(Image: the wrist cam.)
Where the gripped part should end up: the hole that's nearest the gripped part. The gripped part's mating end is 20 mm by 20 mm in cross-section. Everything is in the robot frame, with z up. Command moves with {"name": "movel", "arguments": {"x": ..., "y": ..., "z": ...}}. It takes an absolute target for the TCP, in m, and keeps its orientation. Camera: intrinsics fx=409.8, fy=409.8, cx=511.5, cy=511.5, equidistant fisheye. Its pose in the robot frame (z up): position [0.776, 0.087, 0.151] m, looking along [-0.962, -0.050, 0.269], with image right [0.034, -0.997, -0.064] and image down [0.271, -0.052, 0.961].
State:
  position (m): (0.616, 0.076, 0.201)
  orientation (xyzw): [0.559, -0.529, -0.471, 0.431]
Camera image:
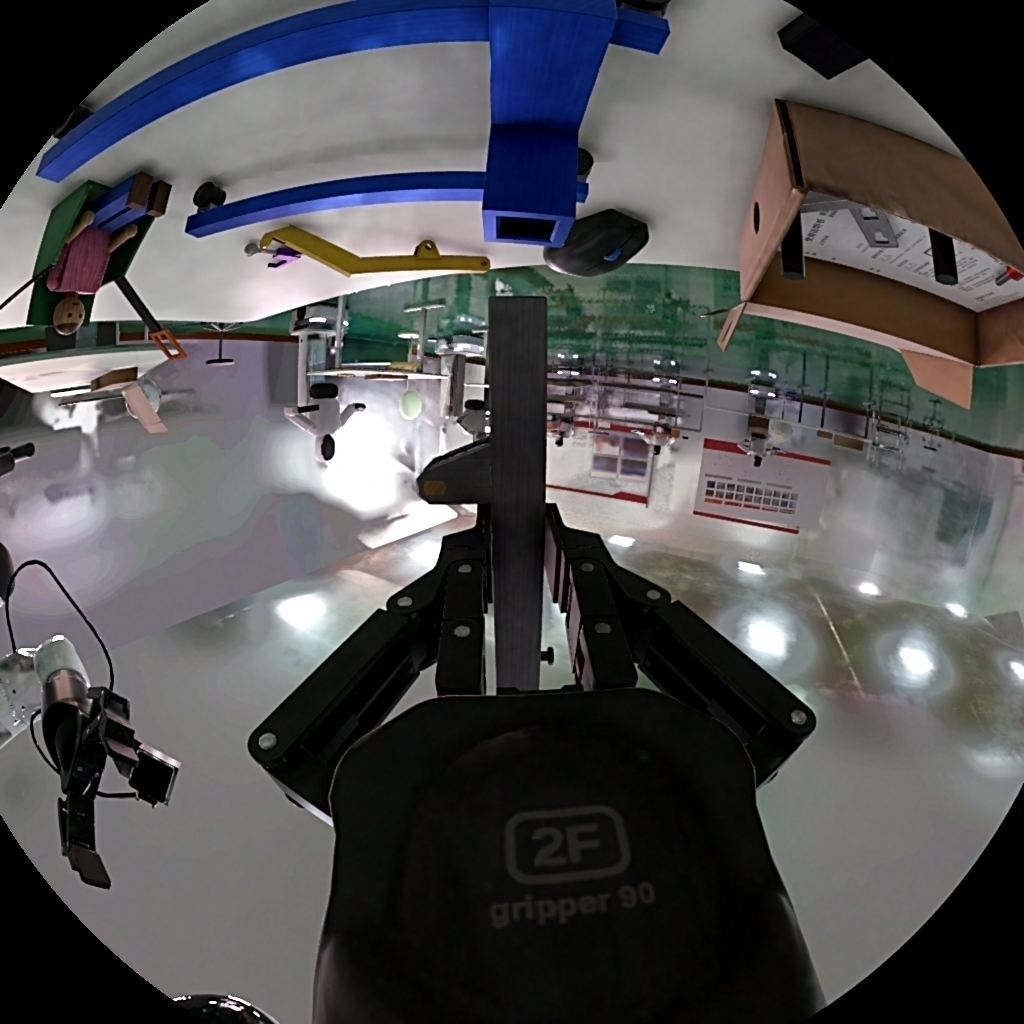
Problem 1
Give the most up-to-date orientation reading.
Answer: [0.559, -0.529, -0.471, 0.431]
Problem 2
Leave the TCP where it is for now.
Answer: {"name": "movel", "arguments": {"x": 0.616, "y": 0.076, "z": 0.201}}
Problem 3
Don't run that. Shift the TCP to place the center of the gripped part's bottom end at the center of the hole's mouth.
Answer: {"name": "movel", "arguments": {"x": 0.614, "y": 0.074, "z": 0.171}}
